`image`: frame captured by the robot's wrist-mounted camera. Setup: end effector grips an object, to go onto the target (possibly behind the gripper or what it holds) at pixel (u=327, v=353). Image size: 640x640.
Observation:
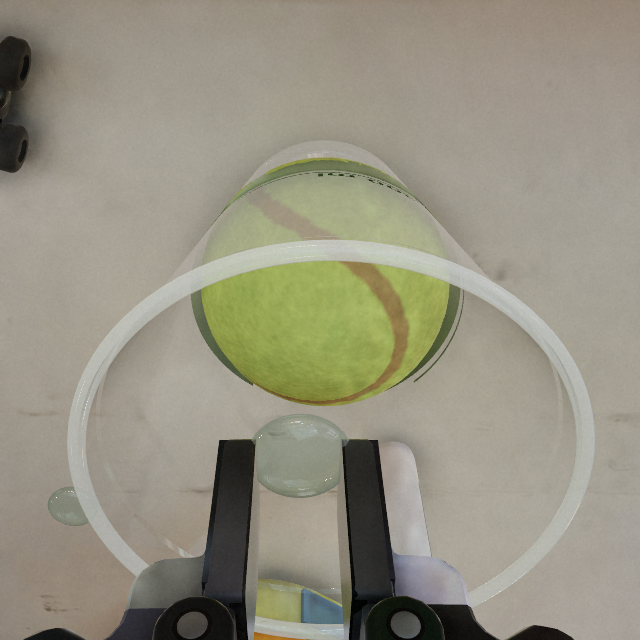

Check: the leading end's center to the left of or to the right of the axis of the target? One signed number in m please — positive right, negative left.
-0.0060
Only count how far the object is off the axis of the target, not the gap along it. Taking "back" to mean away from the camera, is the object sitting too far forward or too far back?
too far back
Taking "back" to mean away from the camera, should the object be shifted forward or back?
forward
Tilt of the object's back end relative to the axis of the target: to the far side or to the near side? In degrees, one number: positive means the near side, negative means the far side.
-2
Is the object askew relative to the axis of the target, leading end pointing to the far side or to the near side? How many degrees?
near side, 2 degrees
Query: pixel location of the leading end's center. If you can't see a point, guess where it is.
(300, 446)
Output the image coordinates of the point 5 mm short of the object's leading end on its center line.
(300, 463)
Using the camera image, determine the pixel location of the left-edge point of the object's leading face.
(250, 447)
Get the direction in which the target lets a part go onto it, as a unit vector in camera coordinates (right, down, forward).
[-0.01, -0.54, 0.84]
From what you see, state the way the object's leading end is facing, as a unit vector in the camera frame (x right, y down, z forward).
[-0.02, -0.56, 0.83]
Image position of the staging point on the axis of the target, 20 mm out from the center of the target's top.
(329, 409)
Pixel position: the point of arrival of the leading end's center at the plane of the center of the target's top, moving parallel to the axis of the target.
(301, 371)
